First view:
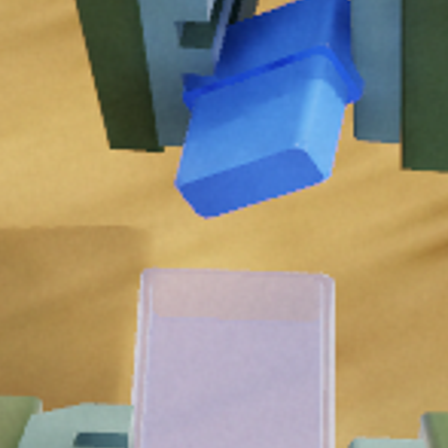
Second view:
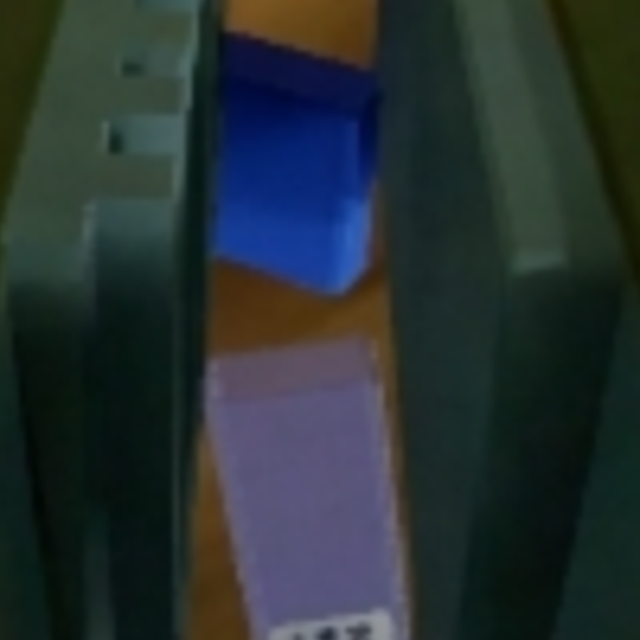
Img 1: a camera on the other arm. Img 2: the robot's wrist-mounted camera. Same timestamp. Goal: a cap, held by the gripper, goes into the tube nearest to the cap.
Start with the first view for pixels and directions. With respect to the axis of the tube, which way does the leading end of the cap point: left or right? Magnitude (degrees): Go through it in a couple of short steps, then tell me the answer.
Leading end at [250, 184]
10 mm back along its center line: [277, 66]
If it were straight, that would be at [253, 64]
The difference has a component of 24.1 px right
At about 16.45 px/mm, that's 24.1 / 16.45 = 1.5 mm
Its rear end leans asin(1.5 / 10) = 9° that way, so its leading end points left
=> 9 degrees left
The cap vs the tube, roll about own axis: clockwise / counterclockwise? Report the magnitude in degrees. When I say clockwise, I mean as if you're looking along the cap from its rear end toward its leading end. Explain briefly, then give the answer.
Across its leading end, its midline runs from [184, 205] to [319, 161]
Matched to the tube, that would run from [171, 172] to [329, 195]
So it's rolled about 33° clockwise
=> 33 degrees clockwise
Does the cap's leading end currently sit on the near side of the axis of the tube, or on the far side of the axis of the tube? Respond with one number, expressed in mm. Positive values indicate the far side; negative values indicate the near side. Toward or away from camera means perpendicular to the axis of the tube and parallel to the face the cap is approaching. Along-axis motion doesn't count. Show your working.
The first view: leading end at [250, 184], tube at [237, 298]
The second view: leading end at [281, 259], tube at [289, 370]
Let g be the gap along the axis, d the offset away from the first view's camera, and s the offset to the right in the first view
s ≈ 0.6 mm
In the first view it looks 6.6 mm out along the axis: 0.75 g - 0.66 d = 6.6
In the second view it looks 6.4 mm out along the axis: 0.74 g + 0.67 d - 0.01 s = 6.4
Solving: g = 8.7 mm, d = -0.1 mm
=> -0.1
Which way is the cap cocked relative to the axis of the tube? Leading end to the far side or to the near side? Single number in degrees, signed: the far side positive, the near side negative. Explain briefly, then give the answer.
Leading end at [250, 184]
10 mm back along its center line: [277, 66]
If it were straight, that would be at [253, 64]
The difference has a component of 0.3 px to the far side
At about 12.66 px/mm, that's 0.3 / 12.66 = 0.0 mm
Its rear end leans asin(0.0 / 10) = 0° that way
=> 0
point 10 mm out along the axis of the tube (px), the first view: [241, 167]
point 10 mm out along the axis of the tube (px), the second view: [269, 241]
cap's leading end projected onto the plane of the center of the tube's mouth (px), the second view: [298, 369]
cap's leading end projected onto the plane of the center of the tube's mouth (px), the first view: [247, 297]
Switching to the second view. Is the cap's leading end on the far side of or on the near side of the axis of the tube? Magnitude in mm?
0.1 mm to the near side
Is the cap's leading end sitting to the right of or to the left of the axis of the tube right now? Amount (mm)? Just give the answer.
0.6 mm right
